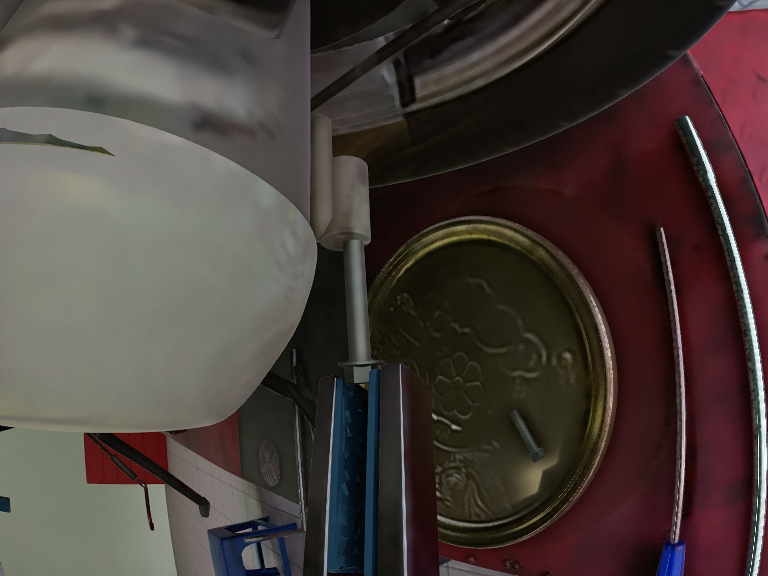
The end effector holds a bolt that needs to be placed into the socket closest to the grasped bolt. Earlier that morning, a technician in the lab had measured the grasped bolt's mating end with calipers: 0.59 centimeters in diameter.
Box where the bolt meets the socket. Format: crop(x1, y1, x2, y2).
crop(280, 190, 430, 340)
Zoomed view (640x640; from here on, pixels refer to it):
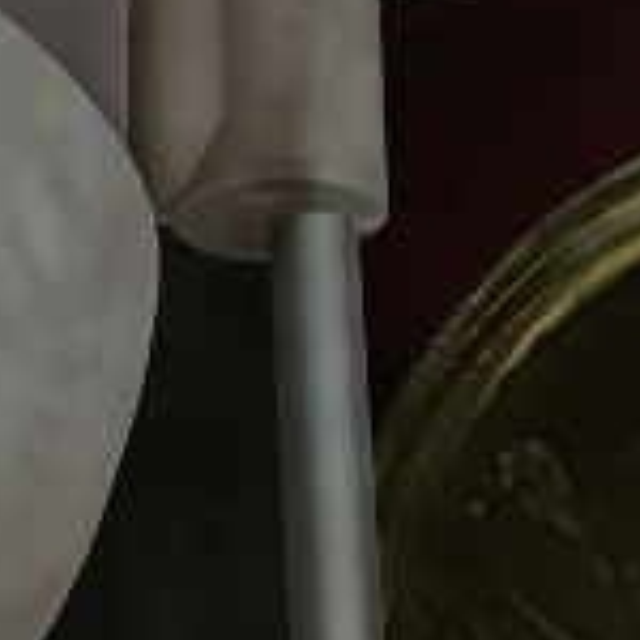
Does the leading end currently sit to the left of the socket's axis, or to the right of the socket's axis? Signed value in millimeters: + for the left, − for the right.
-2.3
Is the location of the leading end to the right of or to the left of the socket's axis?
right
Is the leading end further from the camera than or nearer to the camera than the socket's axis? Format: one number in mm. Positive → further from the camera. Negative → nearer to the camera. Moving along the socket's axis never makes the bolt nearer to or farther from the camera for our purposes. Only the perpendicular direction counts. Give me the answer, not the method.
-2.8
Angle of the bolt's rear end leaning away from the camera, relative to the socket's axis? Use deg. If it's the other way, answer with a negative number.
4
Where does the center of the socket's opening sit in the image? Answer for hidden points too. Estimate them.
x=278, y=223
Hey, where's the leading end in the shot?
x=312, y=218
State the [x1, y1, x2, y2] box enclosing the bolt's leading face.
[268, 203, 356, 232]
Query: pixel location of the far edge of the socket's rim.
x=279, y=241
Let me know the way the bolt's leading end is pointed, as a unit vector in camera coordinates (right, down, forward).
[-0.07, -0.98, 0.21]
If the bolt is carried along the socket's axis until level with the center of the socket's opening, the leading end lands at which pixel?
x=311, y=206
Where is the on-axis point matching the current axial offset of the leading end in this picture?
x=279, y=236
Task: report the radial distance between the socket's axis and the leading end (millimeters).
3.7 mm
